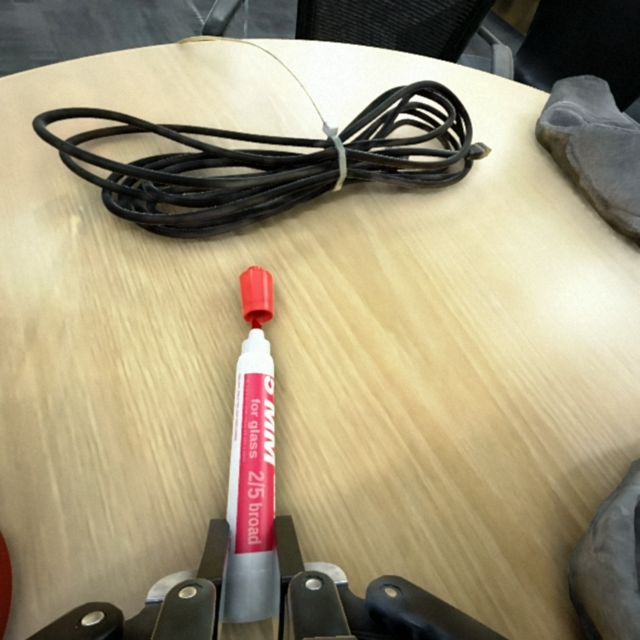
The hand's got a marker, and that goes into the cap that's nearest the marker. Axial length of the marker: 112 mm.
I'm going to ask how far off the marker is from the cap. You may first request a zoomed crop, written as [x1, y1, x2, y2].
[210, 290, 310, 390]
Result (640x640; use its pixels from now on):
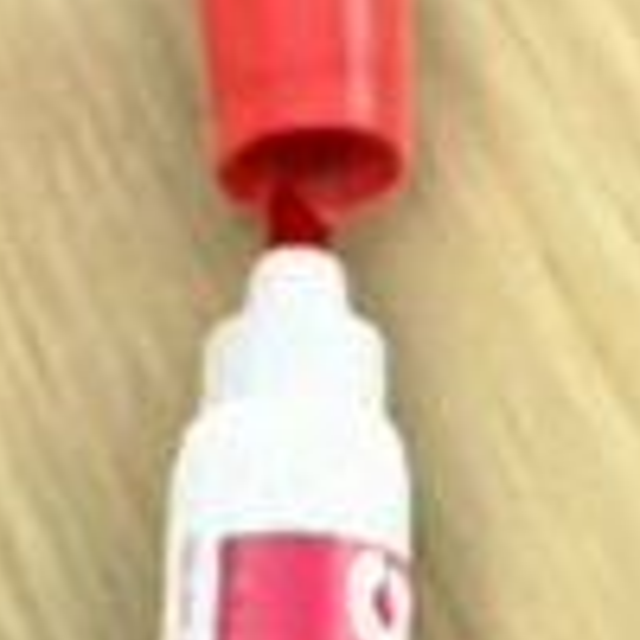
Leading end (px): (291, 194)
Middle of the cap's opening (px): (309, 171)
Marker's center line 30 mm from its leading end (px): (279, 562)
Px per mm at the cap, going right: 13.0
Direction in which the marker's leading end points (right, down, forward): [-0.07, -0.85, 0.52]
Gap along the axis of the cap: 3 mm
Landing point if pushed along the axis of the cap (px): (288, 156)
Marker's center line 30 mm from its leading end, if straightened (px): (315, 566)
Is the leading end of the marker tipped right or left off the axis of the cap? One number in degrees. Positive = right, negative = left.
+4.6
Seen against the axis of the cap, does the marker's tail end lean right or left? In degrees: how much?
Left, 4.6°
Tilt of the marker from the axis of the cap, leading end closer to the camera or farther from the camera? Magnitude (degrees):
Farther, 2.0°
